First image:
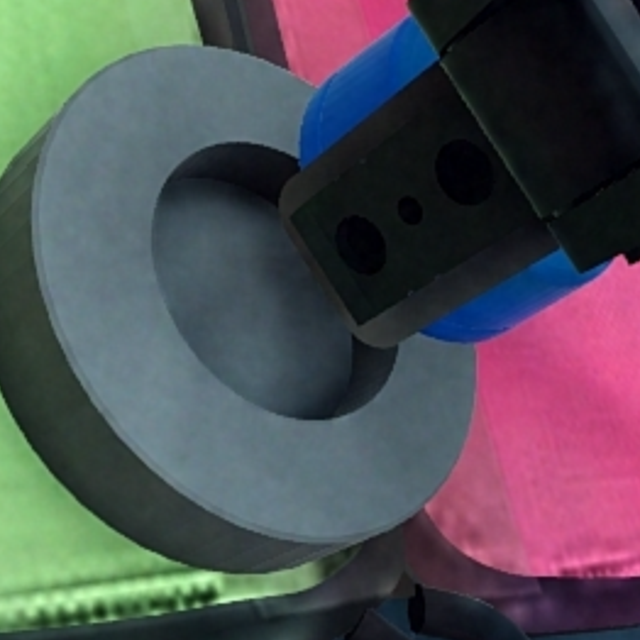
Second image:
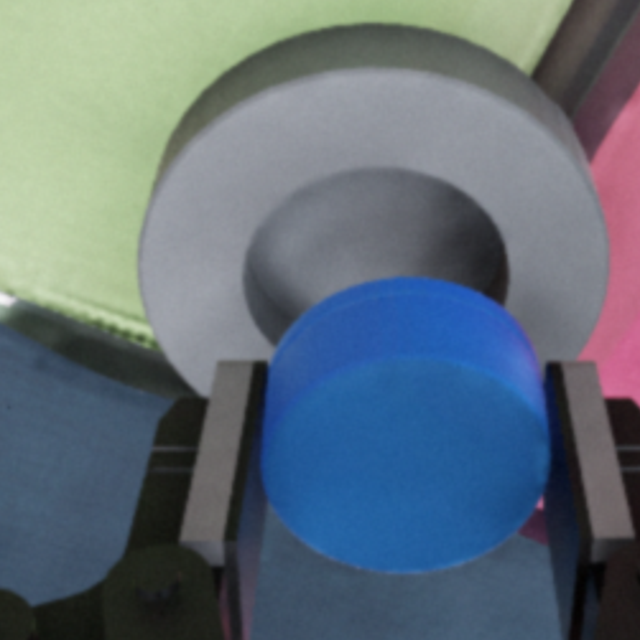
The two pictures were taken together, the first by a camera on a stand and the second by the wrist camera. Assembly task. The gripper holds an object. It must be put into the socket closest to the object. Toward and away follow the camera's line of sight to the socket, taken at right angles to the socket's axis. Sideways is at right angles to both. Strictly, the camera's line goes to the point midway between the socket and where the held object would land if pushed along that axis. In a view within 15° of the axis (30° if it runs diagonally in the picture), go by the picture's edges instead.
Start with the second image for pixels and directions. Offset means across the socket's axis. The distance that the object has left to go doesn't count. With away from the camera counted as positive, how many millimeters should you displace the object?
-2.1 mm
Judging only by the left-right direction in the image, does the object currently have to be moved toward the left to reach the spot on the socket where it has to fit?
Yes
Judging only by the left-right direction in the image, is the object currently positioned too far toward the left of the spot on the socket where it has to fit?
No
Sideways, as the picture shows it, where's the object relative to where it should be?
Too far right
